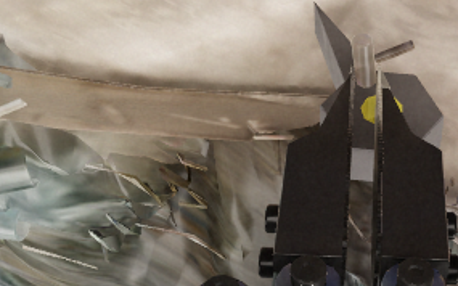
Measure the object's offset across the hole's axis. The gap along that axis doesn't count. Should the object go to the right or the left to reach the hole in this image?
The right

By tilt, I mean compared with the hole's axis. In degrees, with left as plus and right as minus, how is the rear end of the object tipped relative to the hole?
+6°

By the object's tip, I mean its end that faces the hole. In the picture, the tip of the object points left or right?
right

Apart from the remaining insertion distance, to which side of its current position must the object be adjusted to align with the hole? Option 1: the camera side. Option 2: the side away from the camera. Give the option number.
2

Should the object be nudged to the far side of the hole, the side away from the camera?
Yes

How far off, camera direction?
10 mm too close to the camera.
